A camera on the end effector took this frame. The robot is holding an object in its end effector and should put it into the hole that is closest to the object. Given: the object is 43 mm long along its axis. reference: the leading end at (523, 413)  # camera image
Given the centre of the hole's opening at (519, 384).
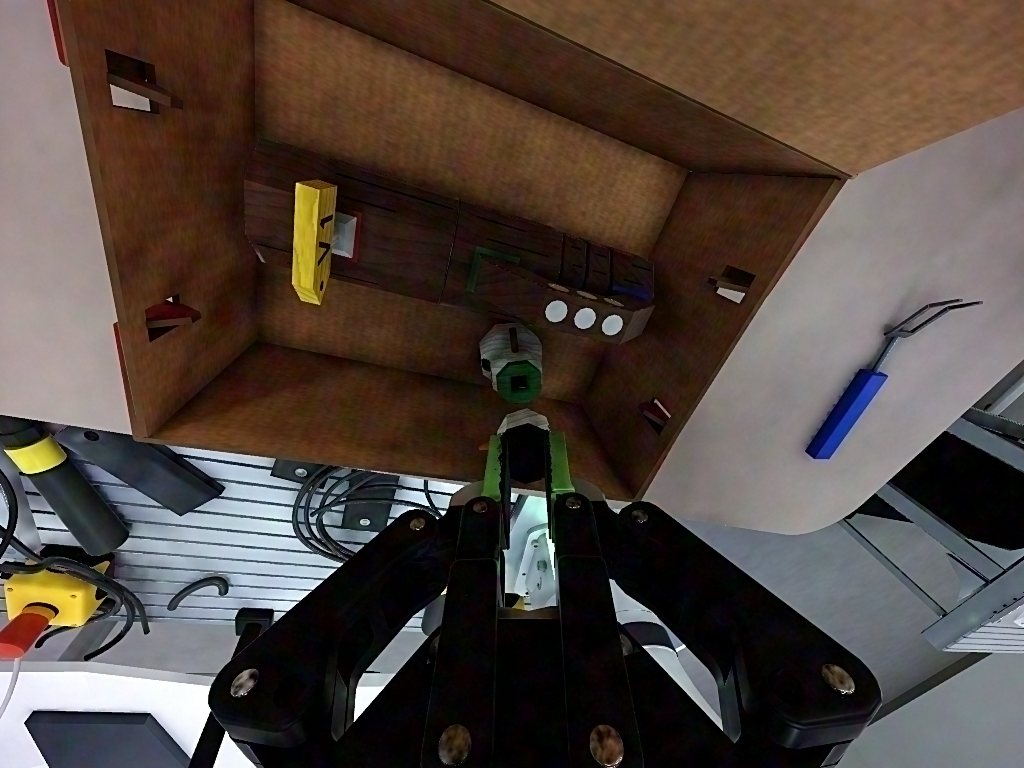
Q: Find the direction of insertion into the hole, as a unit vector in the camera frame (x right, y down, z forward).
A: [-0.14, -0.50, 0.85]
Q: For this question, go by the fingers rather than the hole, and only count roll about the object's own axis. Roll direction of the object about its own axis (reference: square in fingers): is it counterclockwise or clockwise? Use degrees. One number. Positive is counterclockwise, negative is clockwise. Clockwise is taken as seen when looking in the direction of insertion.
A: +16
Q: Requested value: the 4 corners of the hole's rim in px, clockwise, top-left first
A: (510, 377), (528, 375), (528, 391), (510, 393)
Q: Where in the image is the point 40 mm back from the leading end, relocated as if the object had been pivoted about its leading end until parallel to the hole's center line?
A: (539, 467)
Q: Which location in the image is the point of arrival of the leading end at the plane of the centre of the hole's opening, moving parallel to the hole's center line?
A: (517, 392)
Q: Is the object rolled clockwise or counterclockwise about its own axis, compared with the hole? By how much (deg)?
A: Counterclockwise, 16°
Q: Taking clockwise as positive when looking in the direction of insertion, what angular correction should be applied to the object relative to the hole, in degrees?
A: 16°
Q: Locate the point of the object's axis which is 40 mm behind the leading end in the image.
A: (526, 462)
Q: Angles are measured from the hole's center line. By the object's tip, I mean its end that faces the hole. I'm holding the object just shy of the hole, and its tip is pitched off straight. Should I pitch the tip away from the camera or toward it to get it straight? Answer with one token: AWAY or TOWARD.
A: TOWARD
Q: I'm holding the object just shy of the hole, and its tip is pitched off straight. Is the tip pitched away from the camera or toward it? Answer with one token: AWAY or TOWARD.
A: AWAY
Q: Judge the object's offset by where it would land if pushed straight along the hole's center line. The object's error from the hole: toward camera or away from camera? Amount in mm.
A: Away from camera, 4.9 mm.
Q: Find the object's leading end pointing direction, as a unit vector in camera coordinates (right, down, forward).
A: [-0.01, -0.44, 0.90]
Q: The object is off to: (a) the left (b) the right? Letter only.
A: a
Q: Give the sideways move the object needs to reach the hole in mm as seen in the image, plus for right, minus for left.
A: +2.6 mm
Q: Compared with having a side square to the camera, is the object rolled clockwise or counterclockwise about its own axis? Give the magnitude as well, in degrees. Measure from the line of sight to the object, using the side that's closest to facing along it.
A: Counterclockwise, 15°
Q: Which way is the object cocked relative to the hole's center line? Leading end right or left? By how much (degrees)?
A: Right, 6°
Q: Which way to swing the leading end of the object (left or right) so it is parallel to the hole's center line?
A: Left
